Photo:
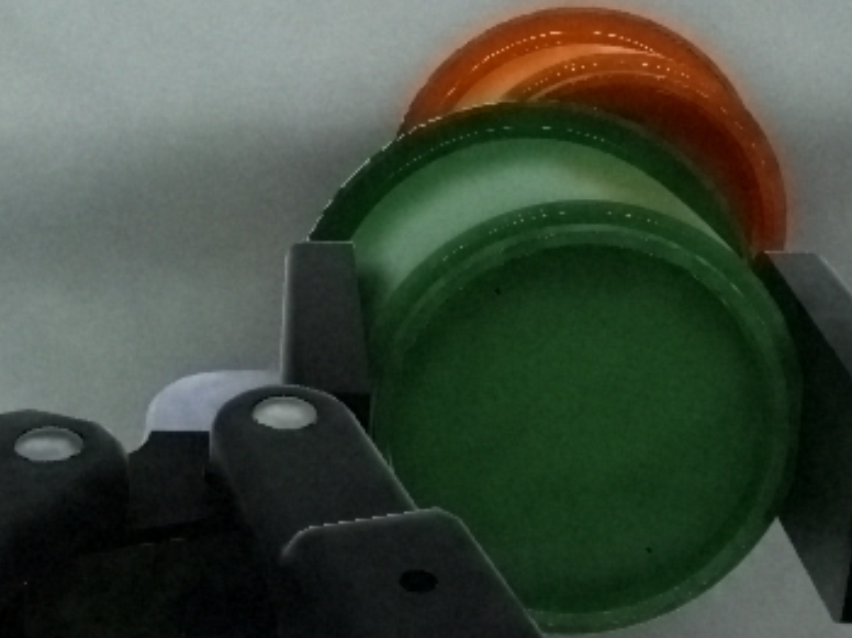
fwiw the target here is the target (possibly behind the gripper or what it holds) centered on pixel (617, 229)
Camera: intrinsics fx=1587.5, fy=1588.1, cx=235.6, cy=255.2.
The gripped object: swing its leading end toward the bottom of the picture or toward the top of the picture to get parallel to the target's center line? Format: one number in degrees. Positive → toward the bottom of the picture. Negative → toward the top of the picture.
3
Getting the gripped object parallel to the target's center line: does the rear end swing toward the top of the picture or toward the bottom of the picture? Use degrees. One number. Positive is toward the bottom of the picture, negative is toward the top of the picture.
-3
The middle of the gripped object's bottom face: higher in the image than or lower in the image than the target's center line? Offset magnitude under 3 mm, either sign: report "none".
Lower
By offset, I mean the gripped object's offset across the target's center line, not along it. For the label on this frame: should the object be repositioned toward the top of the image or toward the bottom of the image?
Top
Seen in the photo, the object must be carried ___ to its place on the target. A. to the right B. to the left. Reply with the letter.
A
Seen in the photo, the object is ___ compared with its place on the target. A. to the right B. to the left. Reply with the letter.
B
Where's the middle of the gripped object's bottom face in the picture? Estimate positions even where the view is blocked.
(520, 332)
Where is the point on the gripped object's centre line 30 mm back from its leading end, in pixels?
(567, 411)
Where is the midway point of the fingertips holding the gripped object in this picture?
(540, 321)
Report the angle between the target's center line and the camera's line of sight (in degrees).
14°
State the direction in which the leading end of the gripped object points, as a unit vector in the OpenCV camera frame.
[0.02, -0.21, 0.98]
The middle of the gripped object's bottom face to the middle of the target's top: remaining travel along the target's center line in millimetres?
Hard to tell when looking along the axis: about 0 to 15 mm. A side view would help.
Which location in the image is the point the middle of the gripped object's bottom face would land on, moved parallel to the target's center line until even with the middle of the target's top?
(517, 326)
